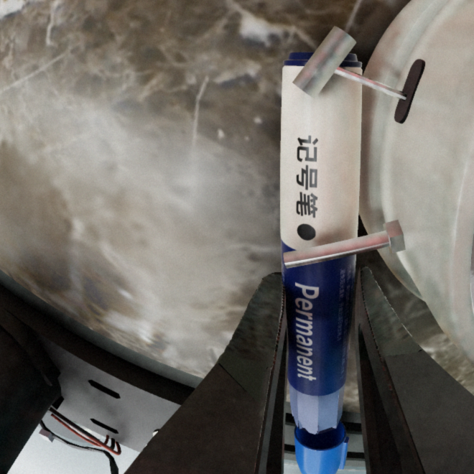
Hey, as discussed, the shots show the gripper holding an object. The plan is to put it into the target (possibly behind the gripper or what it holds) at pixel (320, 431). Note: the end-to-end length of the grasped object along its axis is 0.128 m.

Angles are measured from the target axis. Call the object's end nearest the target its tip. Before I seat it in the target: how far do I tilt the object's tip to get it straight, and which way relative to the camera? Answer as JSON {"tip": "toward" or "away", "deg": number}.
{"tip": "toward", "deg": 3.3}

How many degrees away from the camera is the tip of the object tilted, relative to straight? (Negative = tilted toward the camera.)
3.3°

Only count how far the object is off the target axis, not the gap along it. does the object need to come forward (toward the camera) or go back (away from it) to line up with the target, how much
back, 1.7 mm

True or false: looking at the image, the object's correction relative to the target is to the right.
True
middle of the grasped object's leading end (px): (317, 415)
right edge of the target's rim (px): (344, 431)
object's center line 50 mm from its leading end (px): (318, 329)
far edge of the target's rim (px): (320, 414)
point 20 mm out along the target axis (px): (321, 404)

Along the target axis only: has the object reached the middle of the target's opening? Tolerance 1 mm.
no
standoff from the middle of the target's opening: 14.2 mm
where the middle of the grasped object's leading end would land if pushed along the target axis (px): (316, 434)
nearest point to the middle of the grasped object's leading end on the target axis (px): (321, 412)
